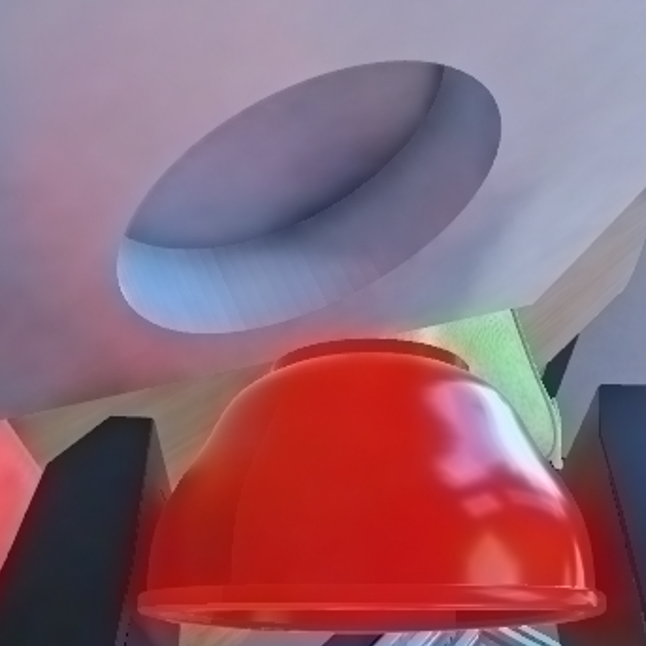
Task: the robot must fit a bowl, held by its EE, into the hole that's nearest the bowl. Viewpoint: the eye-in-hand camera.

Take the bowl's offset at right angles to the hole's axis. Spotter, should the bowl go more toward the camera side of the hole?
Yes
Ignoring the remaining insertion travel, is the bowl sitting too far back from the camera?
Yes.
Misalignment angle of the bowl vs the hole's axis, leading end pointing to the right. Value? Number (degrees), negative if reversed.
25
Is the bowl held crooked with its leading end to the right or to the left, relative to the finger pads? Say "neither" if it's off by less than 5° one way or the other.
neither
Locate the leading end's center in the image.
(370, 376)
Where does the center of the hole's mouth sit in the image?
(319, 216)
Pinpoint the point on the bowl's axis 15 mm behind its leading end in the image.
(370, 511)
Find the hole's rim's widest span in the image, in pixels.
419
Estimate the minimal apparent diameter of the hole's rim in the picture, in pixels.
213
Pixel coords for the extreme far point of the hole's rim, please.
(355, 292)
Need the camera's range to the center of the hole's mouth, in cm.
7.8 cm
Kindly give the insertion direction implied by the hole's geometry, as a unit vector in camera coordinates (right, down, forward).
[-0.43, -0.83, 0.35]
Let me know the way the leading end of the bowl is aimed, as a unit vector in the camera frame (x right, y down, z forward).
[0.00, -0.92, 0.38]
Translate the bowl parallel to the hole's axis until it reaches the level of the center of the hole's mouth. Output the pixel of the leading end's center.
(333, 303)
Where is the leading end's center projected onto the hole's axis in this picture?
(364, 301)
